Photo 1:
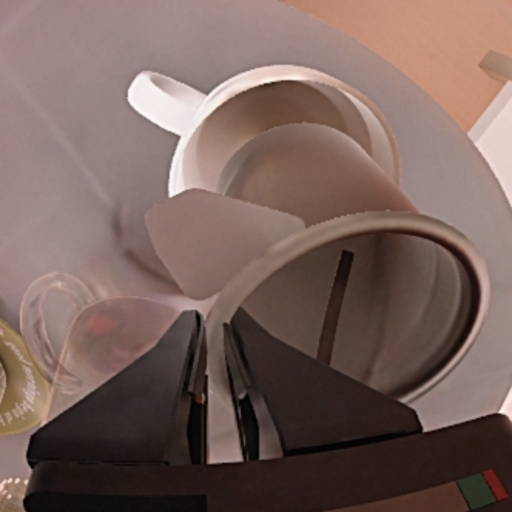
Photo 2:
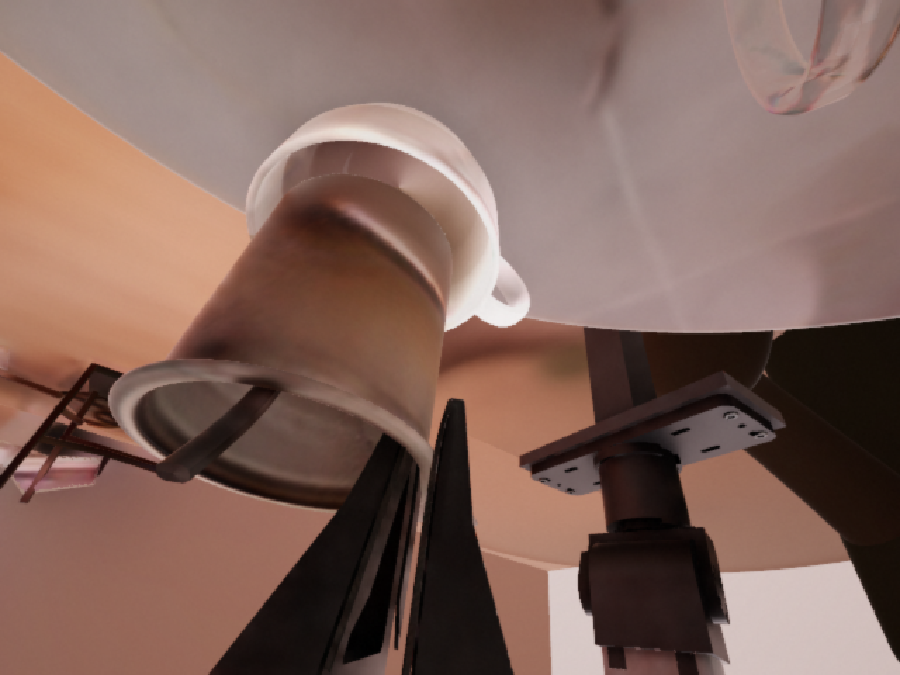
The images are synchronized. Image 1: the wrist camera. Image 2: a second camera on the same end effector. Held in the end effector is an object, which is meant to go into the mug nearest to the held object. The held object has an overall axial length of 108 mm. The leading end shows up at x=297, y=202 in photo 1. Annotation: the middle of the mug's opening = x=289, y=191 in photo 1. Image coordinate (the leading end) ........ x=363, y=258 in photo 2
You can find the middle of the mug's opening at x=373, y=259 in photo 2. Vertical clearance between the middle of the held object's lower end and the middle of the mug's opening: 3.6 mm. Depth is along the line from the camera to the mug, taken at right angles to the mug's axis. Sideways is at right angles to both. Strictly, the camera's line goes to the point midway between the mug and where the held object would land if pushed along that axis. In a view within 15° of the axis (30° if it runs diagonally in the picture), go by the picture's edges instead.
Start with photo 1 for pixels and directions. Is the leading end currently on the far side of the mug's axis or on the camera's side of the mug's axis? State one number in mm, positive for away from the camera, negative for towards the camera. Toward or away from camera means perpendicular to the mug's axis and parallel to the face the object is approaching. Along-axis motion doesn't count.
4.3

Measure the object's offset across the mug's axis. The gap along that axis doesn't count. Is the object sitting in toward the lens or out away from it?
out

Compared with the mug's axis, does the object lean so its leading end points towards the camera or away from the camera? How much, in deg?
Towards, 0.7°
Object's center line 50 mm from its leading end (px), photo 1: x=326, y=273
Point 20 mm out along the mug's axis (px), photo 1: x=299, y=214
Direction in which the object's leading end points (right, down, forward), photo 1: [-0.08, -0.39, 0.92]
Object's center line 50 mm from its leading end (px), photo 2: x=324, y=358
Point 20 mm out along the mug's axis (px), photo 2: x=361, y=294
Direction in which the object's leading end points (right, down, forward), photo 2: [0.11, -0.76, 0.64]
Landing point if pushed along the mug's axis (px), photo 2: x=365, y=252
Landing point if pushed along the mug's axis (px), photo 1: x=295, y=199

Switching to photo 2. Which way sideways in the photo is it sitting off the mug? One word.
left

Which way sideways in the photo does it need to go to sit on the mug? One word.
right

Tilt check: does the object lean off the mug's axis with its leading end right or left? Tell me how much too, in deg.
Right, 0.4°
